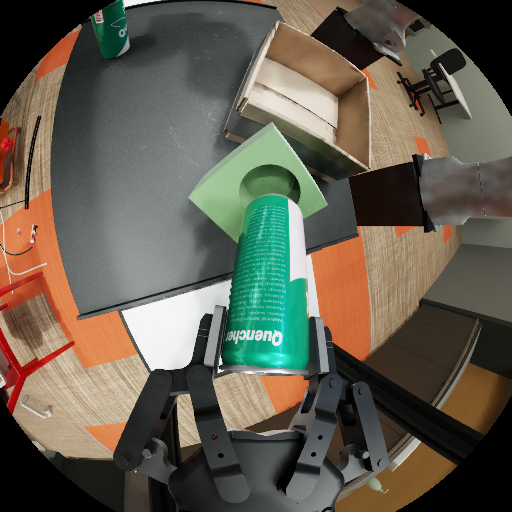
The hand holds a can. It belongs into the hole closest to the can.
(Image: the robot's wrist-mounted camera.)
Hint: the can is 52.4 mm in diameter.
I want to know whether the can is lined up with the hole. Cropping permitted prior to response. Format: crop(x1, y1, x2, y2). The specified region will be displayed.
crop(90, 110, 380, 400)
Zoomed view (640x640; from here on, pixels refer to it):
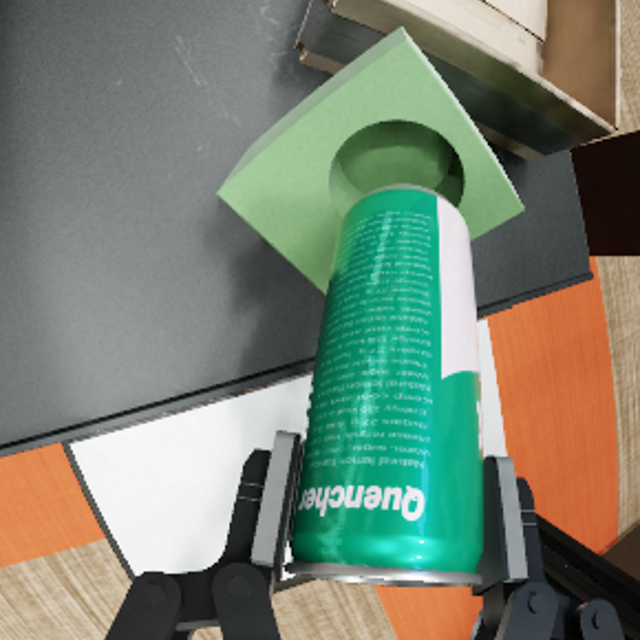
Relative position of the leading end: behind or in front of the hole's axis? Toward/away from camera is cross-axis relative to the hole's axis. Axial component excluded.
Behind
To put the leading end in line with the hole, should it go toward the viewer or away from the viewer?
Toward
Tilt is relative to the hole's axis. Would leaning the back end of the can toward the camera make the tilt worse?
No
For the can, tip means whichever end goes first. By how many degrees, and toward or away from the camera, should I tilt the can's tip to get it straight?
11.1 degrees, away from the camera.
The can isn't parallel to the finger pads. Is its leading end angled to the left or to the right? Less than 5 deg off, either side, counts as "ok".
ok
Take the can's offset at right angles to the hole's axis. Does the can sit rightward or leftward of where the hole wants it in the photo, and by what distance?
Rightward, 1.9 mm
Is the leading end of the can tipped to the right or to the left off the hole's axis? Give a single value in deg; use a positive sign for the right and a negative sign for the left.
+4.0
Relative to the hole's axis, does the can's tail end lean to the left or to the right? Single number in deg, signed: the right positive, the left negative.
-4.0
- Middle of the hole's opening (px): (396, 184)
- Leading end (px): (404, 228)
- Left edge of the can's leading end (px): (347, 228)
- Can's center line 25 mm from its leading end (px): (402, 272)
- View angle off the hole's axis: 25.2 deg
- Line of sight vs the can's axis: 42.1 deg
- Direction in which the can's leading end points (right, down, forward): [0.09, -0.81, 0.58]
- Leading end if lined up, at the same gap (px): (397, 196)
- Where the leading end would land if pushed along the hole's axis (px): (403, 214)
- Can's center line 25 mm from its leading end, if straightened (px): (406, 263)
